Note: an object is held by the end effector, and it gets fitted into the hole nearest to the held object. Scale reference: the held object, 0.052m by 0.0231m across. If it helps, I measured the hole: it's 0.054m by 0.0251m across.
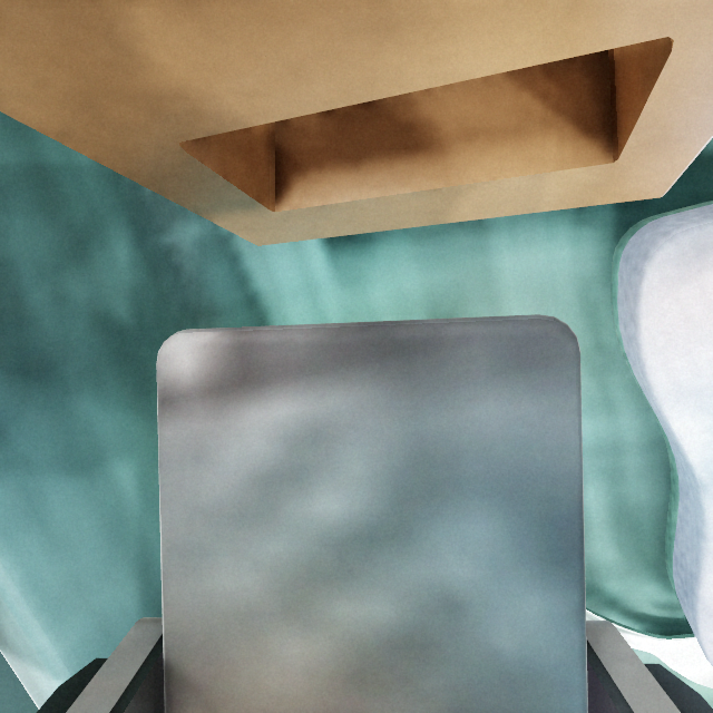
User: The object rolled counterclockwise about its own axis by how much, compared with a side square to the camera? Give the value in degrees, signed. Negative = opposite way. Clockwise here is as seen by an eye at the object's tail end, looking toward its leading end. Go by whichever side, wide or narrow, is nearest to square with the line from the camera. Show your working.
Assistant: Across its leading end, its midline runs from (209, 333) to (557, 319)
Square to the camera, that would run from (187, 330) to (543, 323)
So it's rolled about 15° counterclockwise
So: 15

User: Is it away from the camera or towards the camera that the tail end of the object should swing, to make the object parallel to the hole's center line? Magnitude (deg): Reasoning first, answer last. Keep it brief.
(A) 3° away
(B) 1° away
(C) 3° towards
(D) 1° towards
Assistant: Leading end at (364, 327)
30 mm back along its center line: (368, 540)
If it were straight, that would be at (367, 544)
The difference has a component of 3.7 px away from the camera
At about 2.58 px/mm, that's 3.7 / 2.58 = 1.4 mm
Its tail end leans asin(1.4 / 30) = 3° that way, so its leading end points towards the camera
So: C

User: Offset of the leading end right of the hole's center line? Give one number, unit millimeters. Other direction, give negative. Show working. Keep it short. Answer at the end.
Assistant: Leading end at (364, 327), hole at (407, 153)
Gap along the axis ≈ 22.5 mm
Pushed straight in, it lands at (361, 171)
Its miss has a component of 45.7 px left
Scale that way ≈ 7.28 px/mm
Offset = 45.7 / 7.28 = 6.3 mm
So: -6.3

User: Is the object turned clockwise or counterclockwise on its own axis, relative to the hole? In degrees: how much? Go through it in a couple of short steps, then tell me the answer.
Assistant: Across its leading end, its midline runs from (209, 333) to (557, 319)
Matched to the hole, that would run from (213, 333) to (557, 319)
So it's rolled about 2° clockwise
So: 2° clockwise

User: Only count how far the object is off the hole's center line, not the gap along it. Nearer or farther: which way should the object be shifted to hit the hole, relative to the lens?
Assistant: Nearer

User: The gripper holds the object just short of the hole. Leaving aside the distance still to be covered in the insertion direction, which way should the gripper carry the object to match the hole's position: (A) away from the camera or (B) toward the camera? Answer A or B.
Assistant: B
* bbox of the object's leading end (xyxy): [158, 311, 572, 336]
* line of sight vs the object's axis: 86°
